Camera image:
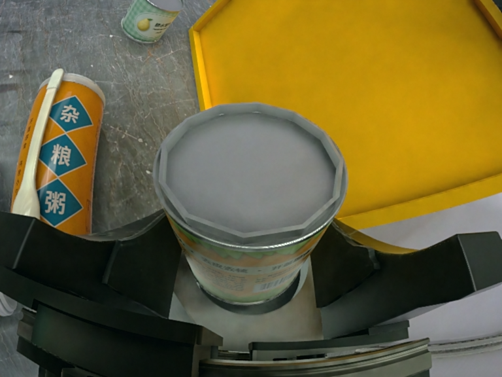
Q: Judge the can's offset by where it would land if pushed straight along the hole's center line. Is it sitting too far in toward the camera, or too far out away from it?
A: Too far out away from it
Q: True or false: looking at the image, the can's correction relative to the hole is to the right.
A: True
